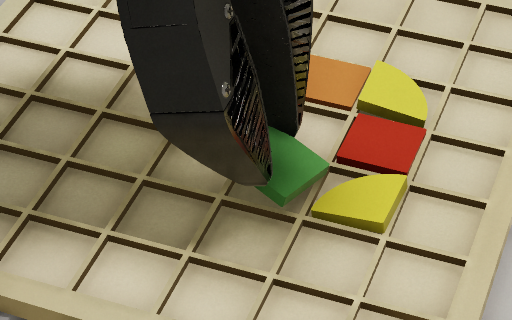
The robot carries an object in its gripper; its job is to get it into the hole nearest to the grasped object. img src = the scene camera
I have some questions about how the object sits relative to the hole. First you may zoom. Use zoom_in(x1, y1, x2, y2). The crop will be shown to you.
zoom_in(150, 90, 340, 280)
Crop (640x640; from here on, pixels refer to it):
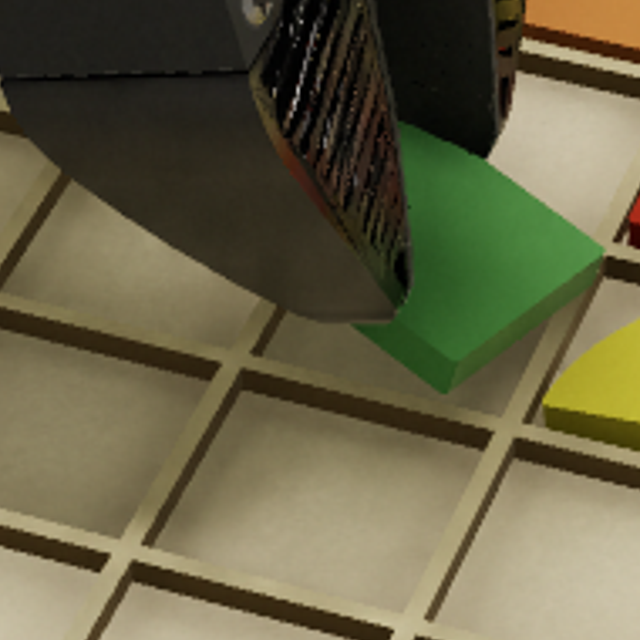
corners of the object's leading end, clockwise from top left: (250, 248), (406, 142), (596, 282), (443, 396)
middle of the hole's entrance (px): (419, 301)
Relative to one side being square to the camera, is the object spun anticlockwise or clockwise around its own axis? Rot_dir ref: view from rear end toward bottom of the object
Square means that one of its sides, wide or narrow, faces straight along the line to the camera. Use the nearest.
clockwise
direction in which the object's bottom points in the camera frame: [-0.23, 0.70, 0.67]
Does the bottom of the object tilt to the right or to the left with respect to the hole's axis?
left
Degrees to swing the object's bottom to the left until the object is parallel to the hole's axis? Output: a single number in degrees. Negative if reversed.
-13
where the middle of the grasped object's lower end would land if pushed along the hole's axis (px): (423, 304)
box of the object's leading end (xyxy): [250, 142, 596, 396]
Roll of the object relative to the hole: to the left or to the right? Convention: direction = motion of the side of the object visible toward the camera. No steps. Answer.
left
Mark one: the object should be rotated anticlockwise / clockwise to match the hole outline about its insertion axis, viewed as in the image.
anticlockwise
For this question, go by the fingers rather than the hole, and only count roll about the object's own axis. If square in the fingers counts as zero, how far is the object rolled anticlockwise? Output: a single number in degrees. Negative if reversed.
-18
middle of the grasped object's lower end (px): (424, 265)
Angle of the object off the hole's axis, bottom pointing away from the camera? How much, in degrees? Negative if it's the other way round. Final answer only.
3
